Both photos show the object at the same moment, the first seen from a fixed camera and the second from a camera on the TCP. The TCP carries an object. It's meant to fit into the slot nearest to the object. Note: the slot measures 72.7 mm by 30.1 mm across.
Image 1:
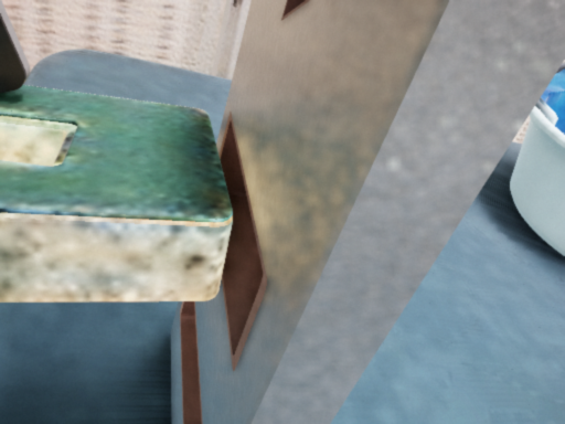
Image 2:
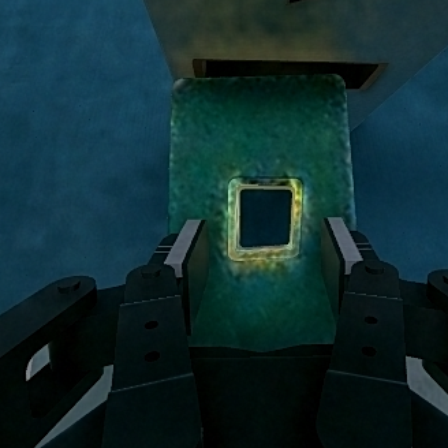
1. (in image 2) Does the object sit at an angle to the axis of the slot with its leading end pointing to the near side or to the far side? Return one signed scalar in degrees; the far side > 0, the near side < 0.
-3
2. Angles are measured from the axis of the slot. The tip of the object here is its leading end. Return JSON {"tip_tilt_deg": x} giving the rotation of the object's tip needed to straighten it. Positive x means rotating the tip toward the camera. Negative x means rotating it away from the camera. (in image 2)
{"tip_tilt_deg": -3}
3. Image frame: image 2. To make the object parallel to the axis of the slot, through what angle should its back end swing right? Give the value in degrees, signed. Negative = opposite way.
0
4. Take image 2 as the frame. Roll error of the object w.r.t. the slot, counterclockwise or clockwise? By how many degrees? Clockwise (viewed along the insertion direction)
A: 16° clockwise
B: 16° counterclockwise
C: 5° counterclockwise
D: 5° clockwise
C
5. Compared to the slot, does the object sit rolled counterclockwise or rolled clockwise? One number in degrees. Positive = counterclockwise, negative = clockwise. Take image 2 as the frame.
5
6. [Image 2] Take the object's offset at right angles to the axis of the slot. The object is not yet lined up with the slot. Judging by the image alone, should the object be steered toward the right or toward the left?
Toward the right
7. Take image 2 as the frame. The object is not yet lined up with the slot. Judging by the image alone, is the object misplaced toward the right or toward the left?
Toward the left
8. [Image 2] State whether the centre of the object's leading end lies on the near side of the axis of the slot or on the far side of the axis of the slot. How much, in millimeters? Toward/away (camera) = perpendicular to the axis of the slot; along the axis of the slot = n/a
near side, 2 mm
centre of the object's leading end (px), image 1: (214, 193)
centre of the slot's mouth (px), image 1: (231, 222)
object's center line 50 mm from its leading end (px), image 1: (37, 179)
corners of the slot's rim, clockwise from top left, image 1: (230, 118), (263, 276), (233, 358), (212, 190)
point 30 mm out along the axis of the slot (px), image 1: (125, 211)
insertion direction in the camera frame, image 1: [0.94, 0.11, 0.32]
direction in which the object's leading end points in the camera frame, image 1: [0.95, 0.07, 0.30]
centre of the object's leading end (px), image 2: (260, 84)
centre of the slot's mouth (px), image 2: (288, 76)
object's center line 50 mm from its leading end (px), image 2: (263, 202)
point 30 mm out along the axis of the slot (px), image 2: (290, 143)
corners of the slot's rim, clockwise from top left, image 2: (201, 60), (380, 64), (358, 89), (205, 87)
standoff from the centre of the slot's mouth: 4 mm
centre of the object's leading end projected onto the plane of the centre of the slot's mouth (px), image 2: (259, 75)
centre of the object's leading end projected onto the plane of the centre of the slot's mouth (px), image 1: (228, 195)
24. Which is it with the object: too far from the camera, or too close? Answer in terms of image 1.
Too far from the camera, 9 mm.
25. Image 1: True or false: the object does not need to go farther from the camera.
True
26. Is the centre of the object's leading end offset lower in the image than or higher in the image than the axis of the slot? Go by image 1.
higher
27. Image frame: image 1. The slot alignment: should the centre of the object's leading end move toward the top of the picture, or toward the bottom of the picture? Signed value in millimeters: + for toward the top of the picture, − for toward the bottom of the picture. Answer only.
-8
